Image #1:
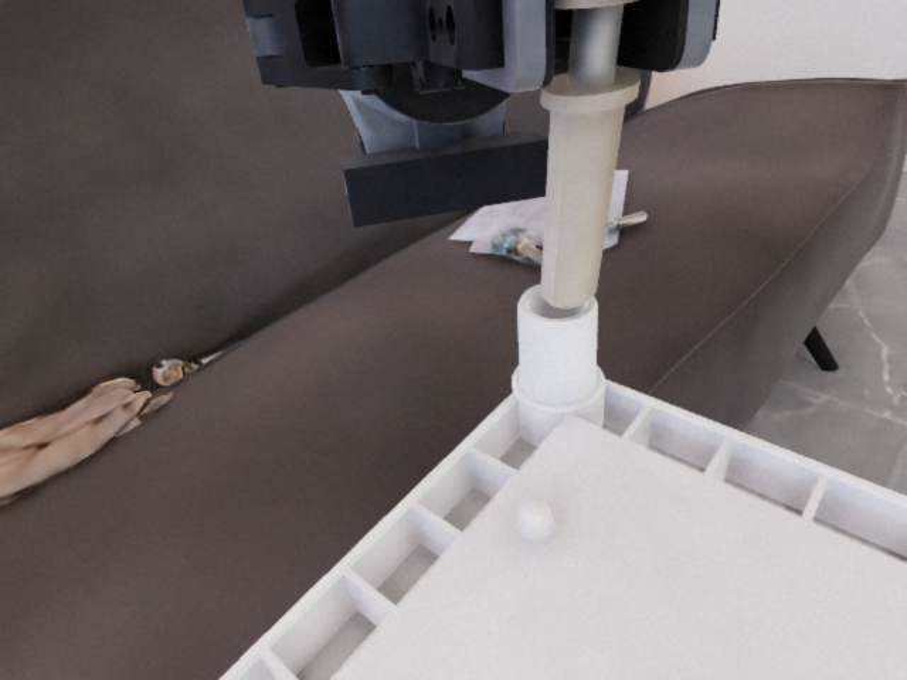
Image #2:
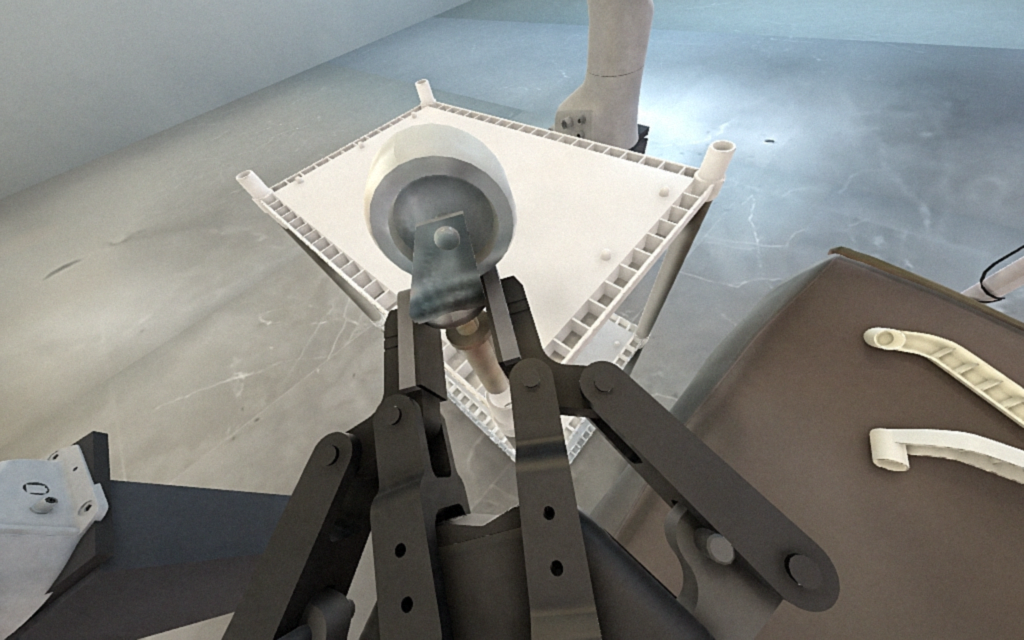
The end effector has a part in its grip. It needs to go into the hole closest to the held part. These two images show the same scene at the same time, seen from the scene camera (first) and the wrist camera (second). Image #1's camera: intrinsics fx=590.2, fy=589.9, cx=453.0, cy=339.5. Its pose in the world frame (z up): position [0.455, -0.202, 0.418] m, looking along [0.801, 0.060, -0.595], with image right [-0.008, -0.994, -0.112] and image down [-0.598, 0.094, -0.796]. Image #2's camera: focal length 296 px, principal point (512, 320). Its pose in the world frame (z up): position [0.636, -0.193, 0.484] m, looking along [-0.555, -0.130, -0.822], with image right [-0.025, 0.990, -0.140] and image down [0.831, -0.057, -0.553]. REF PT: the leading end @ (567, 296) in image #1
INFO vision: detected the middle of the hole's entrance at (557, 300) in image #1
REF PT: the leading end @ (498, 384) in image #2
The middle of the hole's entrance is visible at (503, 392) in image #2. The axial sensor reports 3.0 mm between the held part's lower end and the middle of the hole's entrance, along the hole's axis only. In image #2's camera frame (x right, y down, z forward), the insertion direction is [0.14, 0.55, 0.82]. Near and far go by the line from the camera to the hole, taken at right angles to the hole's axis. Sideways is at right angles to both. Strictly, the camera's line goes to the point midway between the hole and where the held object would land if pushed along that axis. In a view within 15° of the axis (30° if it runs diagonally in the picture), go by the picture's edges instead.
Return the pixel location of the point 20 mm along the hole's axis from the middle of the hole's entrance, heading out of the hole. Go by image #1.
(556, 229)

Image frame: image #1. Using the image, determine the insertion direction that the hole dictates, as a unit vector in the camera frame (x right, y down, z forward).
[0.11, 0.80, 0.60]

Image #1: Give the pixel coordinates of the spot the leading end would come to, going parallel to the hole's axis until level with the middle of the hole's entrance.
(567, 307)

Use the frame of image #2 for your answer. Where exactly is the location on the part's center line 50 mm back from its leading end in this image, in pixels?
(473, 328)

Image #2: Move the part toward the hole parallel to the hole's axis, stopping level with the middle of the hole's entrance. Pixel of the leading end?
(499, 386)

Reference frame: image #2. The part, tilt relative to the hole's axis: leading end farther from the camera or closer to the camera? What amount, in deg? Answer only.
closer, 4.9 degrees

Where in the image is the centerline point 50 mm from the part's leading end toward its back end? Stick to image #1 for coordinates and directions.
(579, 87)

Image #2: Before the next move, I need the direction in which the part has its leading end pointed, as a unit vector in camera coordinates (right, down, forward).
[0.17, 0.62, 0.77]

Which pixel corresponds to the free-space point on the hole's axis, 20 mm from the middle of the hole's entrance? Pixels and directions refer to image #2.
(496, 377)

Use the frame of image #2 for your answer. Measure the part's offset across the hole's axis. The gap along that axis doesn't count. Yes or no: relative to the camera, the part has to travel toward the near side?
Yes

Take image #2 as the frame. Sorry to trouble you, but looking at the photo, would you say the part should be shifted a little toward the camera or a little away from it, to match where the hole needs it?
toward

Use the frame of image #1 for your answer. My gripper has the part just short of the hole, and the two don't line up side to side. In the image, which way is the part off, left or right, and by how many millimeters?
Right, 2.6 mm

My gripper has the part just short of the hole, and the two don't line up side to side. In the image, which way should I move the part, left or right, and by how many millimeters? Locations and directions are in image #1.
Left, 2.6 mm

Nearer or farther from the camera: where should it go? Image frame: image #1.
farther

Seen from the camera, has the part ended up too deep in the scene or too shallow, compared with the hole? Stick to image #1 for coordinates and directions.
Too shallow
